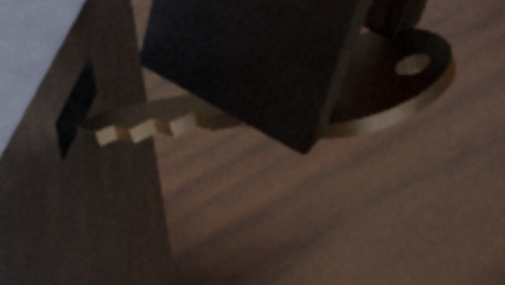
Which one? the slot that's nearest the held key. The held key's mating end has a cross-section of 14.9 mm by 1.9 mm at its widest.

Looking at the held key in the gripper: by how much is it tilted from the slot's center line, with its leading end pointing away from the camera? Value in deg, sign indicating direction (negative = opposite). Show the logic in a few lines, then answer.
If it were straight, the held key would be seen about 74° from end-on
It's seen about 69° from end-on
Its tail end leans 74 - 69 = 5° closer to the camera, so its leading end points farther from the camera
=> 5
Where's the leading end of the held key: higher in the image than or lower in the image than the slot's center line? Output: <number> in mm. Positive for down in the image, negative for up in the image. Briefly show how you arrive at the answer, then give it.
Leading end at (79, 132), slot at (76, 107)
Gap along the axis ≈ 1.5 mm
Pushed straight in, it lands at (66, 132)
Its miss has a component of 25.2 px down in the image
Scale that way ≈ 8.34 px/mm
Offset = 25.2 / 8.34 = 3.0 mm
=> 3.0
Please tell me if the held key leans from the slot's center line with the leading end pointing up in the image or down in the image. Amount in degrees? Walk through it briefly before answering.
Leading end at (79, 132)
30 mm back along its center line: (320, 89)
If it were straight, that would be at (329, 125)
The difference has a component of 36.1 px up in the image
At about 8.72 px/mm, that's 36.1 / 8.72 = 4.1 mm
Its tail end leans asin(4.1 / 30) = 8° that way, so its leading end points down in the image
=> 8° down
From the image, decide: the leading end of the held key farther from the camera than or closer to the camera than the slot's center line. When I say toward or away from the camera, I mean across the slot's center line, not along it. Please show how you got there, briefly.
Leading end at (79, 132), slot at (76, 107)
Gap along the axis ≈ 1.5 mm
Pushed straight in, it lands at (66, 132)
Its miss has a component of 10.8 px closer to the camera
Scale that way ≈ 2.34 px/mm
Offset = 10.8 / 2.34 = 4.6 mm
=> Closer
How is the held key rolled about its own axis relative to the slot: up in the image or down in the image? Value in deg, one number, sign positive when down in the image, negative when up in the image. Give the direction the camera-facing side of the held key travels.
1
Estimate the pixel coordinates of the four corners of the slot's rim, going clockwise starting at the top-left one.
(90, 53), (97, 92), (62, 163), (55, 123)
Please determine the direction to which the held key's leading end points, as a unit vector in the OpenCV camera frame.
[-0.93, 0.17, 0.34]
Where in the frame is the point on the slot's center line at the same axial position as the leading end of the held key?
(89, 107)
